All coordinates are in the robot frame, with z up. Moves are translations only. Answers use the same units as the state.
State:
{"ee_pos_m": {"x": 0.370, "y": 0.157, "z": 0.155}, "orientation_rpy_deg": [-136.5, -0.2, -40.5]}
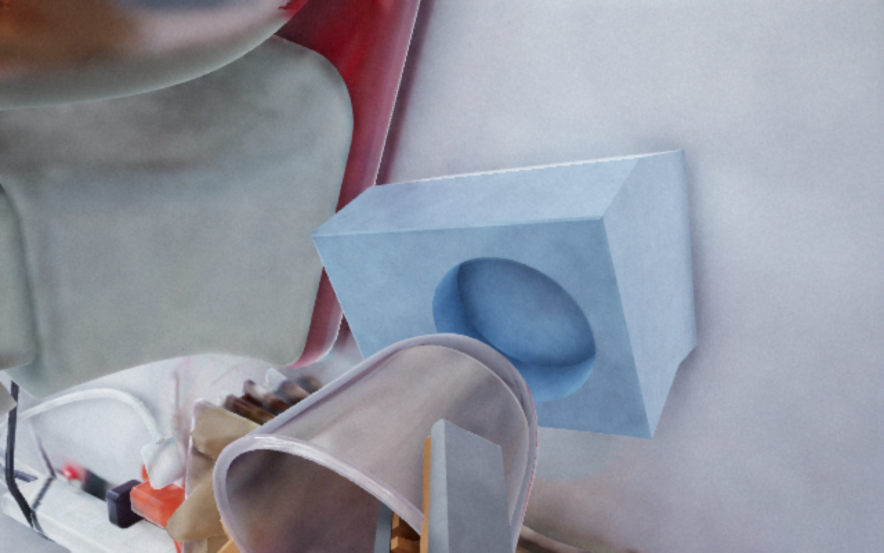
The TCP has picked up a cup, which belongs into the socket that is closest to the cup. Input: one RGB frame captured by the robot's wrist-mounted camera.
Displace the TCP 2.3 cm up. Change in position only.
{"x": 0.000, "y": 0.000, "z": 0.023}
